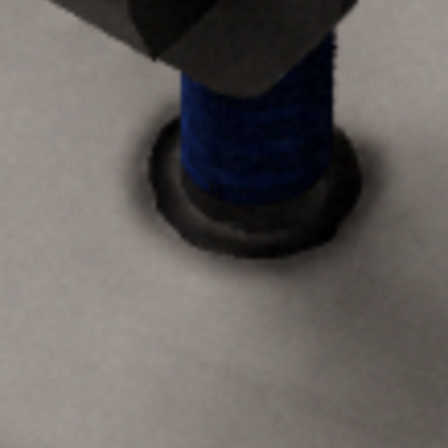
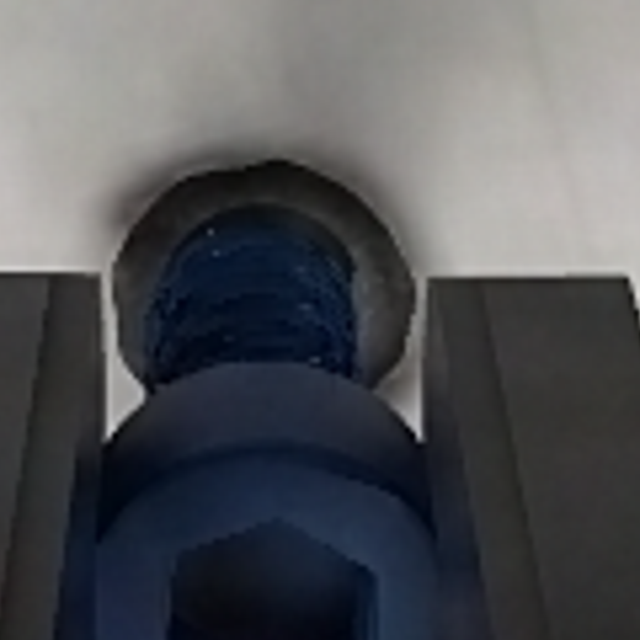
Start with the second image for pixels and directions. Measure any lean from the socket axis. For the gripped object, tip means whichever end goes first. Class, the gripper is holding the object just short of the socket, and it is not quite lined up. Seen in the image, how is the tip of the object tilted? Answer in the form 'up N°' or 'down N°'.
up 7°
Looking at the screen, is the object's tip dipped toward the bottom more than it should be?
No
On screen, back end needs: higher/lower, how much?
Higher, 7°
